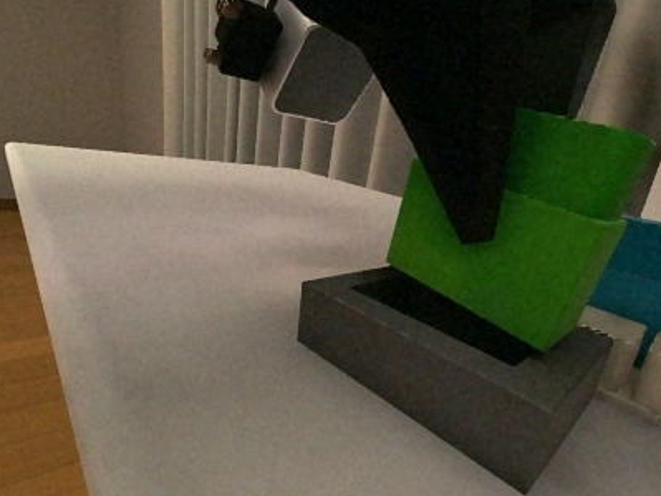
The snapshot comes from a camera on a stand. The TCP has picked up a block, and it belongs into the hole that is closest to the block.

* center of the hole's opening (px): (446, 310)
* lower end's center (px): (475, 293)
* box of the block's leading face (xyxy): [384, 254, 575, 353]
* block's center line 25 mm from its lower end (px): (501, 225)
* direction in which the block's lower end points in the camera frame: [-0.25, 0.89, 0.38]
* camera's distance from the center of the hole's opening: 13.7 cm
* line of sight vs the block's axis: 70 deg
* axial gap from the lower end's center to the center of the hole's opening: 7.5 mm
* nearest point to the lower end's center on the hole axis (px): (451, 290)
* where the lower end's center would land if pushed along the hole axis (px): (470, 313)
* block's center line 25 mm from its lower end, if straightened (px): (492, 222)
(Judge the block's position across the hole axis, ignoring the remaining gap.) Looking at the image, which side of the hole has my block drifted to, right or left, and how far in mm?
Right, 8.3 mm
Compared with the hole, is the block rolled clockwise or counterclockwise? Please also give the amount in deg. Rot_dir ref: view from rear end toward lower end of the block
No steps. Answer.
0 deg
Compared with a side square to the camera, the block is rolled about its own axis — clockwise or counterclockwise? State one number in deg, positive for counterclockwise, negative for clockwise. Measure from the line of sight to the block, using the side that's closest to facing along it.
-23
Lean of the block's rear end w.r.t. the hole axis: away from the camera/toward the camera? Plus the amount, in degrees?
3 deg toward
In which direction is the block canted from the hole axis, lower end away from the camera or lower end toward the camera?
away
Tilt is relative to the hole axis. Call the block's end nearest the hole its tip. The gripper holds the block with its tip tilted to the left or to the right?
The tip is tilted to the left.
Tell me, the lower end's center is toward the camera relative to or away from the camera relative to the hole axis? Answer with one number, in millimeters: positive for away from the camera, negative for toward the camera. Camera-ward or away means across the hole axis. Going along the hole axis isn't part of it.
2.7
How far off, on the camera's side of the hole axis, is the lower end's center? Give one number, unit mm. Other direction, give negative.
-2.7
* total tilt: 7 deg
